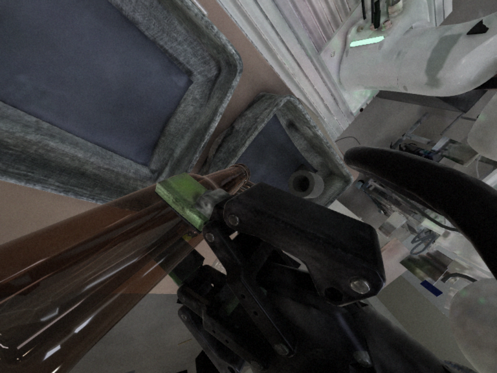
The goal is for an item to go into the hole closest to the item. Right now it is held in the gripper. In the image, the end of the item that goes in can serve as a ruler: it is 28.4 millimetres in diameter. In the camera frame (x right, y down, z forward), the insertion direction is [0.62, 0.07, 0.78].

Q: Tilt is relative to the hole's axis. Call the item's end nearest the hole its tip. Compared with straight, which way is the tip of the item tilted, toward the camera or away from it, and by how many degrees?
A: Away from the camera, 18°
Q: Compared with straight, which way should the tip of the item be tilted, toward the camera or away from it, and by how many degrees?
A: Toward the camera, 18°
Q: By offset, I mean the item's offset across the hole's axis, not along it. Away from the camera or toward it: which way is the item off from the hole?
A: away
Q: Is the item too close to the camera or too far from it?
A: Too far
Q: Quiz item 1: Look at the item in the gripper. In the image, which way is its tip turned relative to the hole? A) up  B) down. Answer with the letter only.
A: A
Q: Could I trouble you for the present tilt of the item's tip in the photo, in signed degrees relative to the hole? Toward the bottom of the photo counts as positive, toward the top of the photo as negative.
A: -21°
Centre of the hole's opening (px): [300, 183]
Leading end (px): [241, 173]
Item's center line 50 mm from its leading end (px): [219, 187]
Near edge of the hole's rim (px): [309, 185]
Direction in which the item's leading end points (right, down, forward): [0.40, -0.35, 0.85]
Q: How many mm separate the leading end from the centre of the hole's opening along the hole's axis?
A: Can't tell exactly at this size: about 148 to 184 mm. A closer look would settle it.
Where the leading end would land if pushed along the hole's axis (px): [295, 183]
